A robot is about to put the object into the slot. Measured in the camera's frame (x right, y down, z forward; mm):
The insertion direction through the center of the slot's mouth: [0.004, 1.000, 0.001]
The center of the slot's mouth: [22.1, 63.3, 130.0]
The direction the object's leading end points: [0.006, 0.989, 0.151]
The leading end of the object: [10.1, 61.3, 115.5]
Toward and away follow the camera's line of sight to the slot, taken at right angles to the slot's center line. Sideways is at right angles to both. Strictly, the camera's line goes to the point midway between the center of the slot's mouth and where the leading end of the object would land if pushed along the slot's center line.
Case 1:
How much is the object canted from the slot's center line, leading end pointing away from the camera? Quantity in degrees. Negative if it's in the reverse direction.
+9
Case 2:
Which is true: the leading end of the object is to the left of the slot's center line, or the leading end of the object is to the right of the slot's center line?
left
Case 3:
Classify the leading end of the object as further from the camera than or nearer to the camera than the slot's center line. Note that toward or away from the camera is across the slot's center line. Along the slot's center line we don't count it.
nearer
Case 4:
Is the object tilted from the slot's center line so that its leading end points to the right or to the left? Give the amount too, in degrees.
1 degree left
